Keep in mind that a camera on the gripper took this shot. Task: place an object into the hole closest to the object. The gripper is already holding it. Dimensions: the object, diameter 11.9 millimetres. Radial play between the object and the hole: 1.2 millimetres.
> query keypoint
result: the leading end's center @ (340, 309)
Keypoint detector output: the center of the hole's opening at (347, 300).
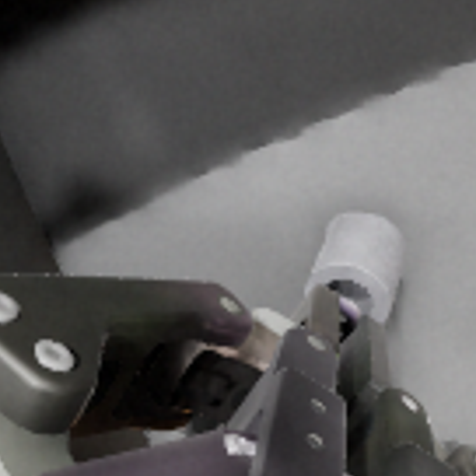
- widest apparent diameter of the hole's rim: 53 px
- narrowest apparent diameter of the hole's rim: 40 px
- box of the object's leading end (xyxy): [319, 293, 361, 325]
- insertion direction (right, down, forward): [0.30, -0.66, 0.69]
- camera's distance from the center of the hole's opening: 17.4 cm
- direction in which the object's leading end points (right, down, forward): [0.31, -0.72, 0.62]
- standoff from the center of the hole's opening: 2 mm
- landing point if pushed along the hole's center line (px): (342, 304)
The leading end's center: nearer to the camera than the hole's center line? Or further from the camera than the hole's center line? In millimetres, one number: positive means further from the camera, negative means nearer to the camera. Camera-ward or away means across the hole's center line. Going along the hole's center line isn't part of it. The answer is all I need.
2
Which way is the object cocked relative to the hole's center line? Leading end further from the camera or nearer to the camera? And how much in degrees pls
Hard to tell from this view: probably between 29° nearer and 1° nearer. A closer look or another angle would help.
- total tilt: 5°
